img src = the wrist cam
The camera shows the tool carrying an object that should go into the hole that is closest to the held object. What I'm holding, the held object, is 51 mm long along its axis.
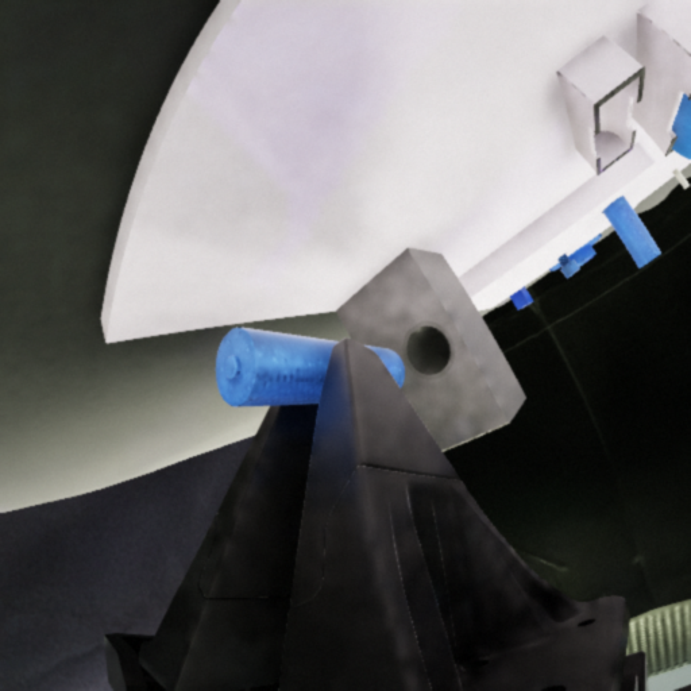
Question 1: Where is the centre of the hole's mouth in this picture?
x=427, y=350
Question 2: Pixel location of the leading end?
x=384, y=373
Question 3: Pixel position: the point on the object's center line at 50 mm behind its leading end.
x=232, y=367
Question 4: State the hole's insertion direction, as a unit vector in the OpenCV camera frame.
[0.64, -0.15, 0.76]
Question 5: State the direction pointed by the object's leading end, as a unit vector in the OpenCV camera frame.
[0.63, 0.09, 0.77]
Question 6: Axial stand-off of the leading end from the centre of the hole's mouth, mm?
22 mm
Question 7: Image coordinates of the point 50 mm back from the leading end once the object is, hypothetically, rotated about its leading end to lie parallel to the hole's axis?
x=235, y=428
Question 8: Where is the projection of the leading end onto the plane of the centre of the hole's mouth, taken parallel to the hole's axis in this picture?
x=419, y=360
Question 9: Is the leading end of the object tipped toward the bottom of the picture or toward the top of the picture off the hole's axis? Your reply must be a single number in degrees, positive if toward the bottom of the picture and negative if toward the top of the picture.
12.4
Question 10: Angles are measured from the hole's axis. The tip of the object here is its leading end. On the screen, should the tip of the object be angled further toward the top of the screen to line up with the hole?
Yes
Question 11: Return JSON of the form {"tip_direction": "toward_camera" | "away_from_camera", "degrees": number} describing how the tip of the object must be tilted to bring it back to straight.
{"tip_direction": "toward_camera", "degrees": 5.0}
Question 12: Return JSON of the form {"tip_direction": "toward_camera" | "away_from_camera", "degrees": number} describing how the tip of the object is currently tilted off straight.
{"tip_direction": "away_from_camera", "degrees": 5.0}
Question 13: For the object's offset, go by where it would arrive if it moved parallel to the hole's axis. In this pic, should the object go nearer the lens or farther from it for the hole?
Nearer
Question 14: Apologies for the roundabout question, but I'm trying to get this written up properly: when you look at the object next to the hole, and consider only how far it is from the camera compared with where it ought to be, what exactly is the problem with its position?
It's too far from the camera
